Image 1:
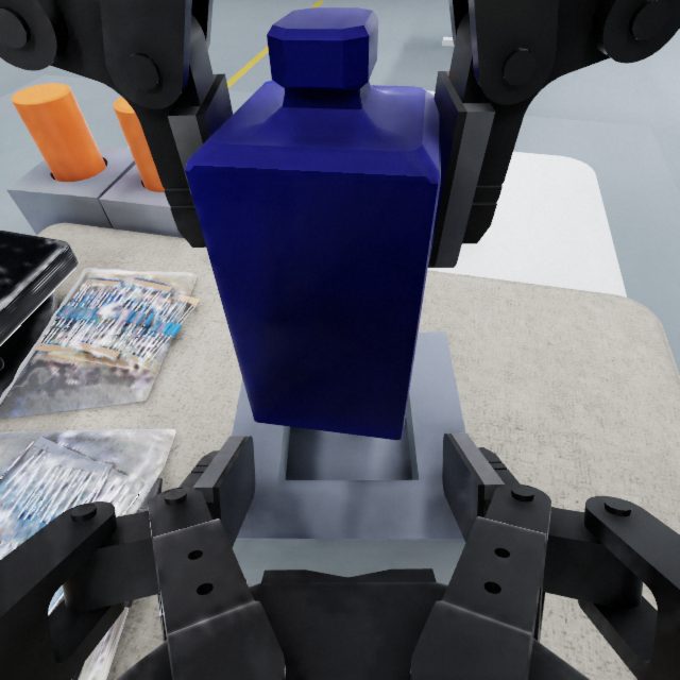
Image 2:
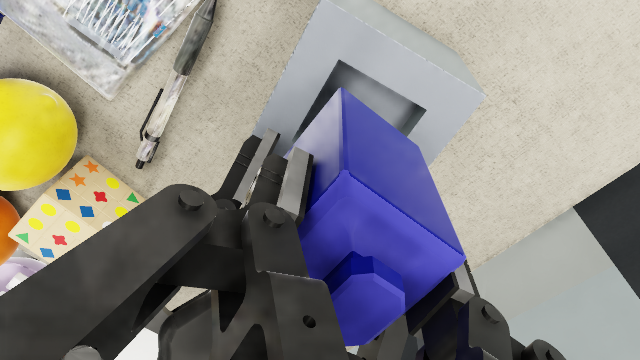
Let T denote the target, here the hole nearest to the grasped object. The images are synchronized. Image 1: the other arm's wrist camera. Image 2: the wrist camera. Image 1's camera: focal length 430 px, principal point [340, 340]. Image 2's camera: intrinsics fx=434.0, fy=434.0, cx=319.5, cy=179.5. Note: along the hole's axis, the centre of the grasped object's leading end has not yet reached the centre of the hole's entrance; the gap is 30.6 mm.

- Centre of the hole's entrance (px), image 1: [348, 418]
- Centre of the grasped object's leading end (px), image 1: [338, 375]
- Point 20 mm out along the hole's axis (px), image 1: [347, 389]
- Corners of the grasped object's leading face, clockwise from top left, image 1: [288, 324], [409, 335], [402, 442], [253, 423]
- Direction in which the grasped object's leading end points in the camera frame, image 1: [0.02, 0.71, 0.70]
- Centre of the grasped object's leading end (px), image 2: [348, 155]
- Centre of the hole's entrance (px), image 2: [356, 126]
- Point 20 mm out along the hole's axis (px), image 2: [356, 144]
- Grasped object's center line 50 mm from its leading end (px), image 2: [352, 216]
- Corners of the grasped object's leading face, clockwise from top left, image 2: [340, 85], [420, 147], [355, 215], [278, 162]
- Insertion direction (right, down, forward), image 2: [0.08, -0.52, 0.85]
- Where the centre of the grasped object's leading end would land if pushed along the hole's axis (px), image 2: [349, 126]
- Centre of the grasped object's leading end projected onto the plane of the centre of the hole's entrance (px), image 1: [340, 422]

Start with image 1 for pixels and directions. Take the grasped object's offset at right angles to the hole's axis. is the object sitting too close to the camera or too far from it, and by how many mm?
too close to the camera, 1.7 mm

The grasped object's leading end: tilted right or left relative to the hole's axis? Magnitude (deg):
0°

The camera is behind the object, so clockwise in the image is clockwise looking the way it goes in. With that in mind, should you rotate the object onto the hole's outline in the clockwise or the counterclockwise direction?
Rotate it in the counterclockwise direction.

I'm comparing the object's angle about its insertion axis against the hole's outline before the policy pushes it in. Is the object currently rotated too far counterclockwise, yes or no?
No.

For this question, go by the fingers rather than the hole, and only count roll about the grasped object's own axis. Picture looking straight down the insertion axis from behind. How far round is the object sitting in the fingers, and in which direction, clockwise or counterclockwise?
10° clockwise

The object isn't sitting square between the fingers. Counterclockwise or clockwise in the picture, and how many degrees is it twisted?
Clockwise, 10°

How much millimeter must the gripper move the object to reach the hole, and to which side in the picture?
3.1 mm to the right

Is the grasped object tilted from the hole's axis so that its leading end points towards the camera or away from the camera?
Towards

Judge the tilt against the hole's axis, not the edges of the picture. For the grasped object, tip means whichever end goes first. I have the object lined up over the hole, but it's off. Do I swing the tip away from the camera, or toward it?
Away from the camera.

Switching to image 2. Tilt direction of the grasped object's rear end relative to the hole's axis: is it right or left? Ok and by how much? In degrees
Right, 2°

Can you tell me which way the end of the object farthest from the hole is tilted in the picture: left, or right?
Right

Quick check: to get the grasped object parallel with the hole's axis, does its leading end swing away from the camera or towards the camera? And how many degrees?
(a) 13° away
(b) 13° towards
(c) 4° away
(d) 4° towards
d

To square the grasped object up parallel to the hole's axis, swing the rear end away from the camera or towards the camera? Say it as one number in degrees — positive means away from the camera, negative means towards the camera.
+4
